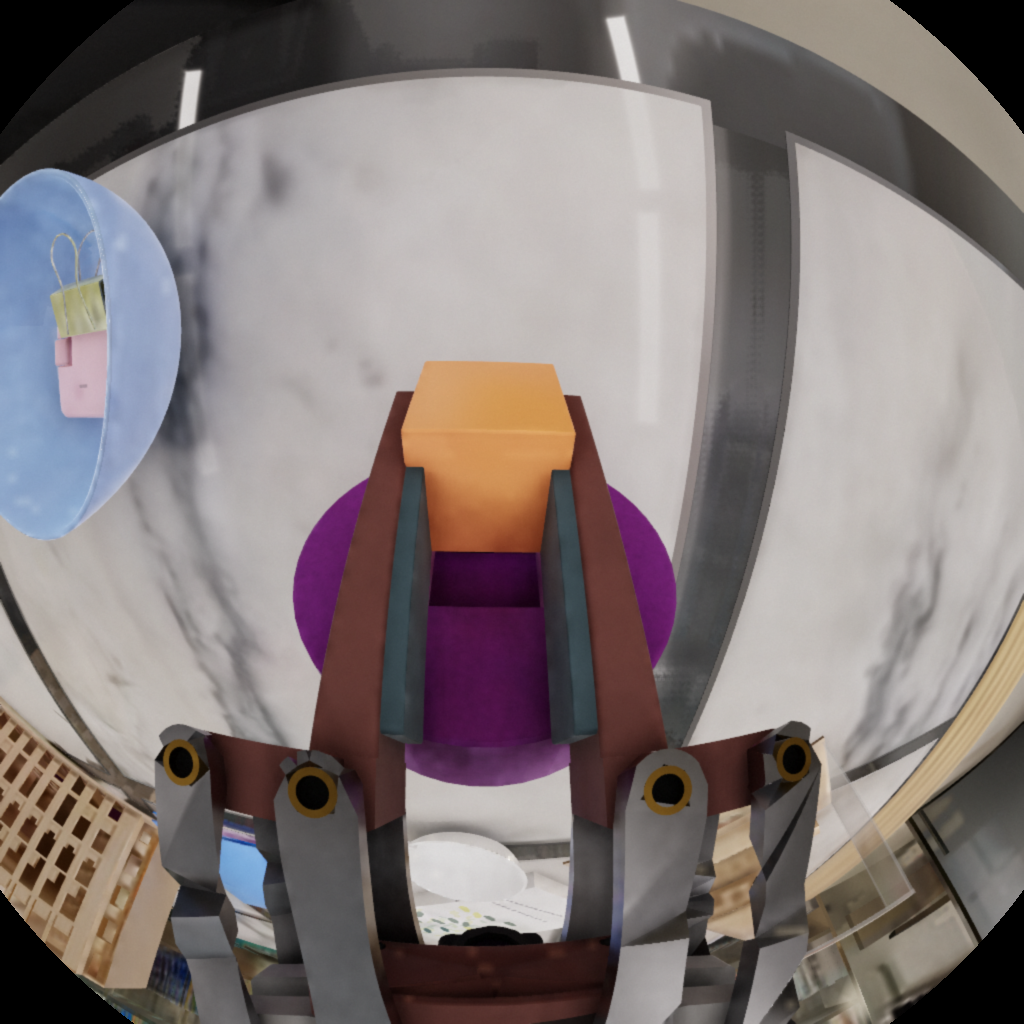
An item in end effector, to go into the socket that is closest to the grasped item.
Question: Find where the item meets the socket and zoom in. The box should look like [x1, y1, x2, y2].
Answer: [330, 360, 640, 670]
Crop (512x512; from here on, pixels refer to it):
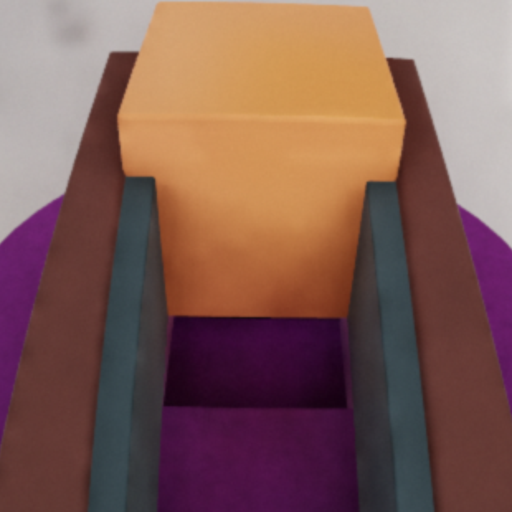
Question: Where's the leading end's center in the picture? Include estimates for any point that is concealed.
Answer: (257, 238)
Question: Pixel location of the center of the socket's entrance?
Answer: (256, 321)
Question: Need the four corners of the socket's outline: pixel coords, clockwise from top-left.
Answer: (167, 248), (347, 251), (366, 408), (143, 405)
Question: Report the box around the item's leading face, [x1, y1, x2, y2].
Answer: [140, 172, 373, 320]
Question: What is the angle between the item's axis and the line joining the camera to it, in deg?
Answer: 50 deg
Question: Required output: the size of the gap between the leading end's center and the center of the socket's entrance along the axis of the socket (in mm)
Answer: 15.9 mm
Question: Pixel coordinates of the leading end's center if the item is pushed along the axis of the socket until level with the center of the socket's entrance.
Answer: (256, 320)
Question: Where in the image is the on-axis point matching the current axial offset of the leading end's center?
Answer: (257, 238)
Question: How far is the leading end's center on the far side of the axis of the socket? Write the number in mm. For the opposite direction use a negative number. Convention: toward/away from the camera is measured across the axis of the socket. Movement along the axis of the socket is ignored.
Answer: +0.1
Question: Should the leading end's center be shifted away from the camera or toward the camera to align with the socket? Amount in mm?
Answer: Toward, 0.1 mm
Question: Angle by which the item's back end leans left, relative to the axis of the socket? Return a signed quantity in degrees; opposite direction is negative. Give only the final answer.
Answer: 0
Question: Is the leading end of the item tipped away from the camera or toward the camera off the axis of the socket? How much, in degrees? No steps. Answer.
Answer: 0 deg
